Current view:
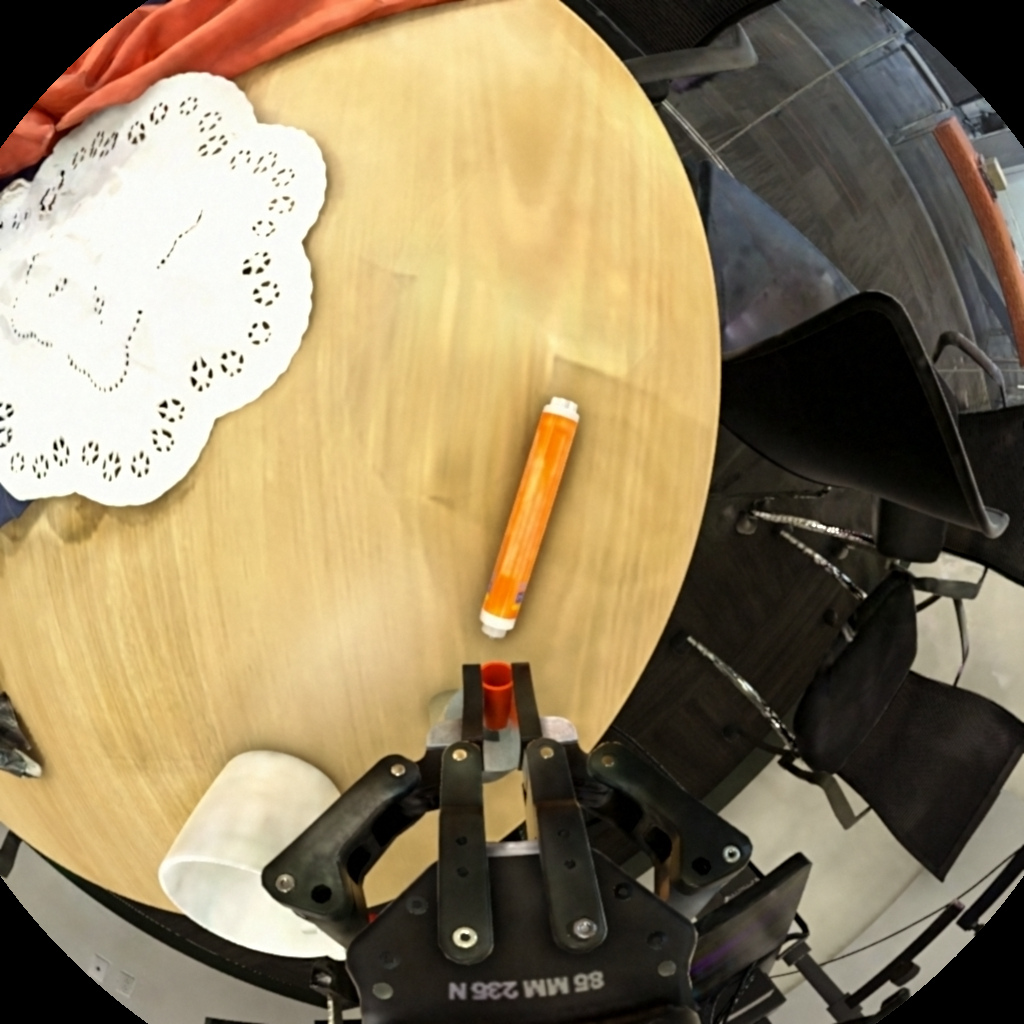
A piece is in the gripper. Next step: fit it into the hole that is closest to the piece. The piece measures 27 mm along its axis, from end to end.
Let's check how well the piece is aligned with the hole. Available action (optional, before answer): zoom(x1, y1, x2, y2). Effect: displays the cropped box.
zoom(450, 660, 560, 770)
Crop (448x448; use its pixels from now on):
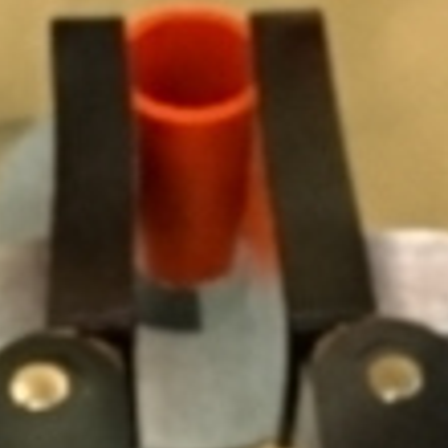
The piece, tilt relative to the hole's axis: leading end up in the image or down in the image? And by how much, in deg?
Down, 18 deg
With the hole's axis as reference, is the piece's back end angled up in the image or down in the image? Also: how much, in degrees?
Up, 18 deg
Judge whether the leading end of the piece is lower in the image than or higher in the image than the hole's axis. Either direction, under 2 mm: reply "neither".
neither
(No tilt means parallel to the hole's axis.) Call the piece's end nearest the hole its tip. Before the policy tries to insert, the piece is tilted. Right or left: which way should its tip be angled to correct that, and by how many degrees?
Left, 16 degrees
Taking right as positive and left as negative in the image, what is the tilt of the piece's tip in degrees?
16°
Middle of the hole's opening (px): (177, 263)
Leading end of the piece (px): (187, 248)
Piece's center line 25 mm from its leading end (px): (190, 80)
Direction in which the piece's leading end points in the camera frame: [-0.03, 0.92, 0.40]
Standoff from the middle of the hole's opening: 3.2 mm
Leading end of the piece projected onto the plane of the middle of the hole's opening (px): (178, 258)
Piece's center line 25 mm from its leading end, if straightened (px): (270, 158)
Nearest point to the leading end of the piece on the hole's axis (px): (186, 253)
